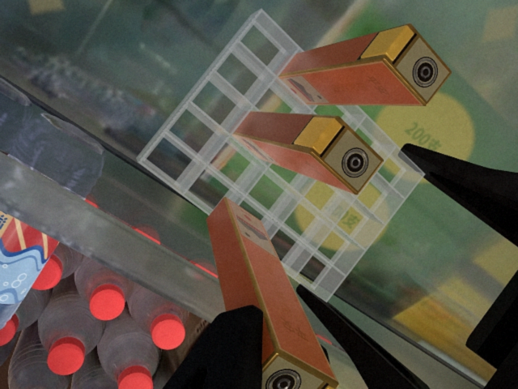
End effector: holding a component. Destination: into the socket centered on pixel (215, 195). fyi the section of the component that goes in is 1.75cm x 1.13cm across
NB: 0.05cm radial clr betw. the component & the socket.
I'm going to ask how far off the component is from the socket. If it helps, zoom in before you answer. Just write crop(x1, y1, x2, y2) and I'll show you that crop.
crop(110, 139, 360, 389)
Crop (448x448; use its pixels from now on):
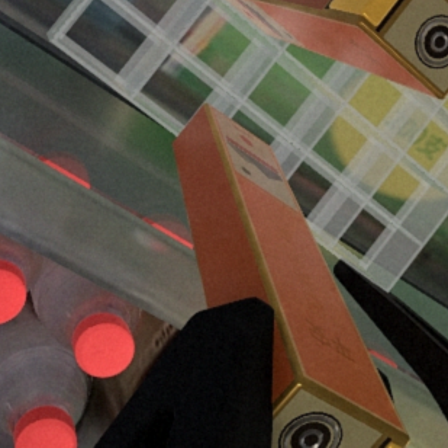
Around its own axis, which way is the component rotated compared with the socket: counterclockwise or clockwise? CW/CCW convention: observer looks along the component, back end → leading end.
counterclockwise
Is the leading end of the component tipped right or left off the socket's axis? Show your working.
Leading end at (221, 145)
50 mm back along its center line: (271, 287)
If it were straight, that would be at (308, 230)
The difference has a component of 35.3 px left
At about 6.63 px/mm, that's 35.3 / 6.63 = 5.3 mm
Its back end leans asin(5.3 / 50) = 6° that way, so its leading end points right
Final answer: right
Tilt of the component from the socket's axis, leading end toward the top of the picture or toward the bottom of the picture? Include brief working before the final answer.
Leading end at (221, 145)
50 mm back along its center line: (271, 287)
If it were straight, that would be at (308, 230)
The difference has a component of 55.7 px toward the bottom of the picture
At about 6.58 px/mm, that's 55.7 / 6.58 = 8.5 mm
Its back end leans asin(8.5 / 50) = 10° that way, so its leading end points toward the top of the picture
Final answer: up
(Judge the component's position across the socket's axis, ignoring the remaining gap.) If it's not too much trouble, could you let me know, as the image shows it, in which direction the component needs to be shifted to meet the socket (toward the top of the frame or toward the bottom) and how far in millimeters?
Toward the top of the frame, 7.2 mm
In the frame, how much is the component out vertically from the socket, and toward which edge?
7.2 mm, toward the bottom edge
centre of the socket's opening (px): (187, 100)
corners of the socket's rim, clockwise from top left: (173, 48), (239, 101), (201, 150), (133, 98)
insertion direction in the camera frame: [-0.30, -0.19, 0.94]
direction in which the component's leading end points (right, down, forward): [-0.19, -0.36, 0.91]
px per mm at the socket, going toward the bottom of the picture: 4.7
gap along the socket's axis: 11.3 mm
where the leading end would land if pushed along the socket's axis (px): (208, 132)
